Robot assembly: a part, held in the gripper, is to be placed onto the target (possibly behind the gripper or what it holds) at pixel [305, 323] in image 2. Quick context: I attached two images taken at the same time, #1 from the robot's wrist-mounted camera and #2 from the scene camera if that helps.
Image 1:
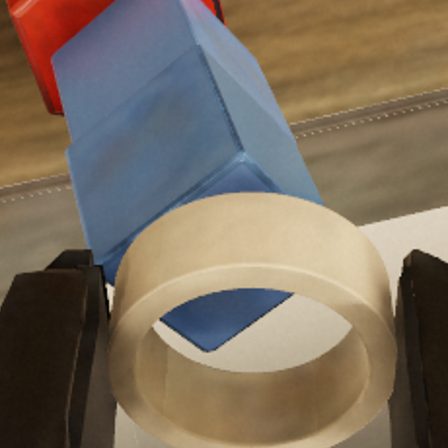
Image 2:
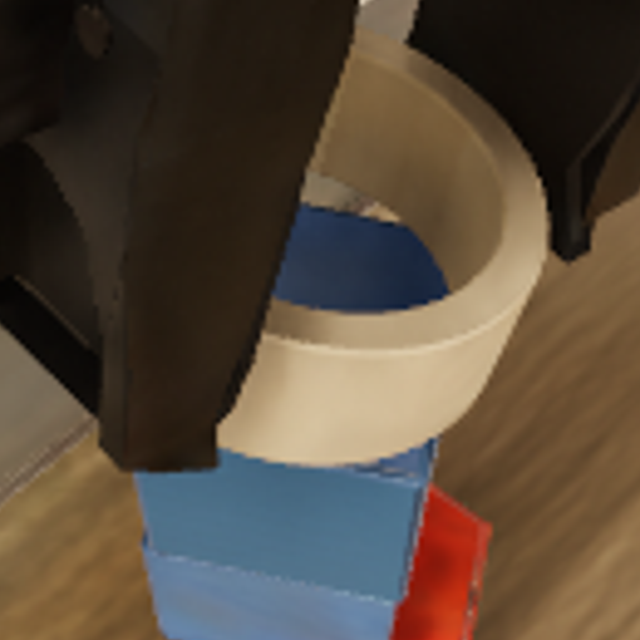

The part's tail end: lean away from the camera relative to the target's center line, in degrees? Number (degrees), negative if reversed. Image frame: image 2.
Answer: 9.0
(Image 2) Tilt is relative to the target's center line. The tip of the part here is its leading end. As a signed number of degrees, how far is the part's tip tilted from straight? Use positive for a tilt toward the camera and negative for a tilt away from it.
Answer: +9.0°
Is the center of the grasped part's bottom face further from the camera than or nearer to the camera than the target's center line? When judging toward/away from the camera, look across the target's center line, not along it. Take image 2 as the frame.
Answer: nearer
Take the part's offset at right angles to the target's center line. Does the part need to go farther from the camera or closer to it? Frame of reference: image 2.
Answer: Farther from the camera, by 1 mm.
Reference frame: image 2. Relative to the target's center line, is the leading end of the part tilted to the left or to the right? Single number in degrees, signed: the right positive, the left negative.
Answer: -11.7
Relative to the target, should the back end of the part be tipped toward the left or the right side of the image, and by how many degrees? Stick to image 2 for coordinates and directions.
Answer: Toward the left side, 11.7 degrees
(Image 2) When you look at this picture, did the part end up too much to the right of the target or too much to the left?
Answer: left
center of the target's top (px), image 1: [224, 264]
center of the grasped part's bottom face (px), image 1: [252, 297]
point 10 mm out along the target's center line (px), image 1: [241, 310]
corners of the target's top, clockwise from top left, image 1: [86, 272], [244, 152], [353, 257], [208, 359]
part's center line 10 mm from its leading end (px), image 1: [252, 346]
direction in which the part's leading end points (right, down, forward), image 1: [-0.01, -0.70, 0.71]
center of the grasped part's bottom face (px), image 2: [284, 288]
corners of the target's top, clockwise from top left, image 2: [194, 173], [481, 234], [427, 487], [112, 420]
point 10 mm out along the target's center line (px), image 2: [306, 261]
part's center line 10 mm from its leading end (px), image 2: [308, 209]
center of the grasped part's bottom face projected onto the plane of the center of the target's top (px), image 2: [285, 334]
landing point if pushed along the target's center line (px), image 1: [239, 263]
